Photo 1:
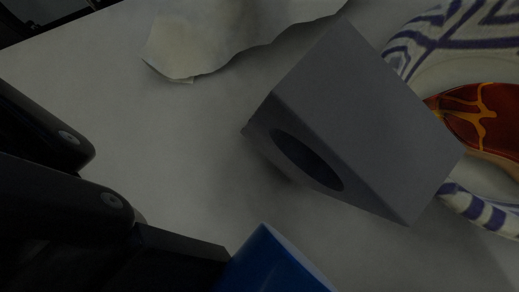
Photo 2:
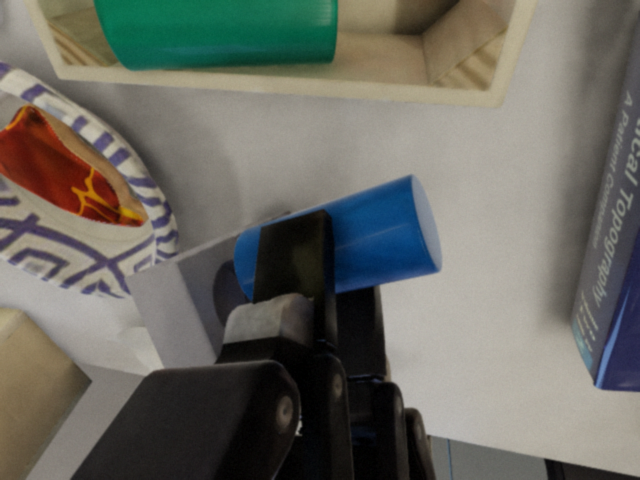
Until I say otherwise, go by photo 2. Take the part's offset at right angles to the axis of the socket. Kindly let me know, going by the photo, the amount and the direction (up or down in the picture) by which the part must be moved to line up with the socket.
Down, 10 mm
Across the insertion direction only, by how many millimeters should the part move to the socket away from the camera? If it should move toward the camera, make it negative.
+17 mm
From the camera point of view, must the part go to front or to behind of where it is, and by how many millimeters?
To behind, 17 mm
